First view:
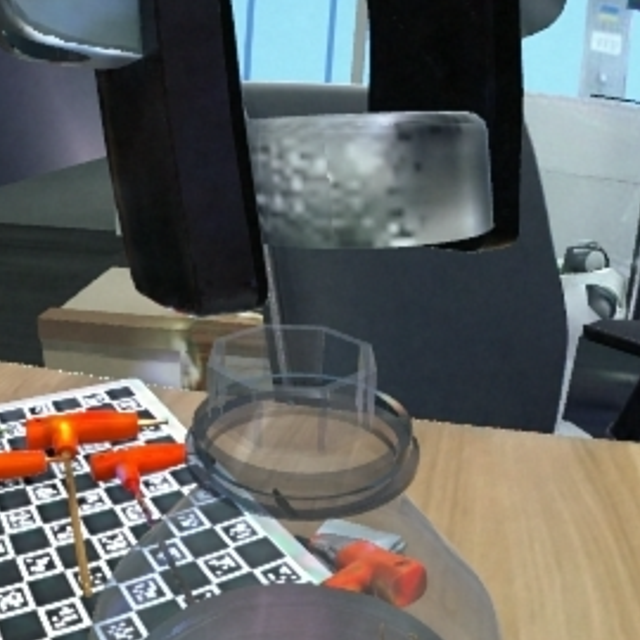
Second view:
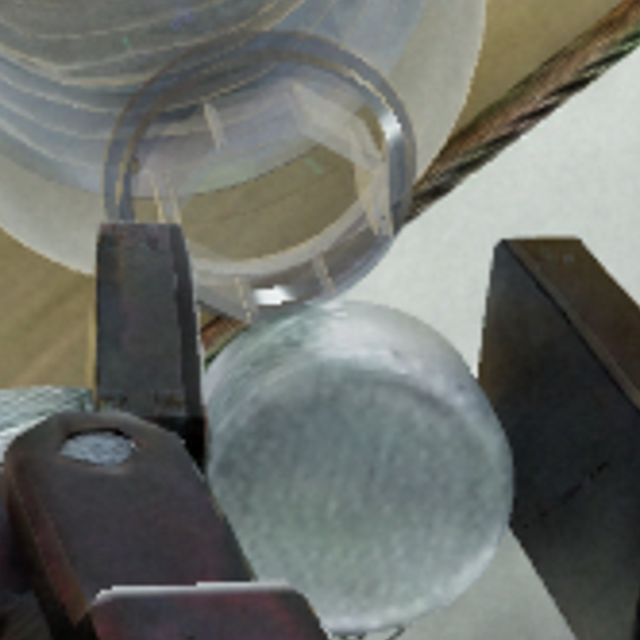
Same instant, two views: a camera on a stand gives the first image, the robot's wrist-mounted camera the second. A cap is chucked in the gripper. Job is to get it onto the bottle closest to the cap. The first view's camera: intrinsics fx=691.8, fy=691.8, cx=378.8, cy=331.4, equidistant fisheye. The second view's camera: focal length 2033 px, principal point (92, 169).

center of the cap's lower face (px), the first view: (364, 224)
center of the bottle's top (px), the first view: (291, 354)
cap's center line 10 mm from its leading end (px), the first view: (361, 127)
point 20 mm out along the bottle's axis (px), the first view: (298, 190)
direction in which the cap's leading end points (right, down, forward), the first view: [0.03, 0.95, 0.31]
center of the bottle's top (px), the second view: (278, 226)
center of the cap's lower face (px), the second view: (334, 440)
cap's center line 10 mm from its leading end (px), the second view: (356, 505)
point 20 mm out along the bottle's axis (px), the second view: (327, 353)
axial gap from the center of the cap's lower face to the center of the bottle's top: 18.1 mm
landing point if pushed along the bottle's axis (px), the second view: (291, 320)
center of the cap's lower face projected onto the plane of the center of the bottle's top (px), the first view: (353, 383)
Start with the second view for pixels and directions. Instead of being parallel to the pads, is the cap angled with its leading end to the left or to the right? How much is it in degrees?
left, 1°
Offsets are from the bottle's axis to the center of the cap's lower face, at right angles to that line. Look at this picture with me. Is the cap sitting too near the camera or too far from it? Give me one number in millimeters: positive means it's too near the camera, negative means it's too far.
-10.1 mm
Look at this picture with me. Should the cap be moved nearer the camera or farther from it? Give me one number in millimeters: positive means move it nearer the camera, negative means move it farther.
+10.1 mm
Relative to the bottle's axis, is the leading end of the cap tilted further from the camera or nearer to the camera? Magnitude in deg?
further, 7°
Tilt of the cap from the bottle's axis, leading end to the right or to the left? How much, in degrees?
0°
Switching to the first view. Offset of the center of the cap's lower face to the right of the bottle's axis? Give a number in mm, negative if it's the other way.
7.4
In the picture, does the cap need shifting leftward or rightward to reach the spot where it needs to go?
It needs shifting leftward.
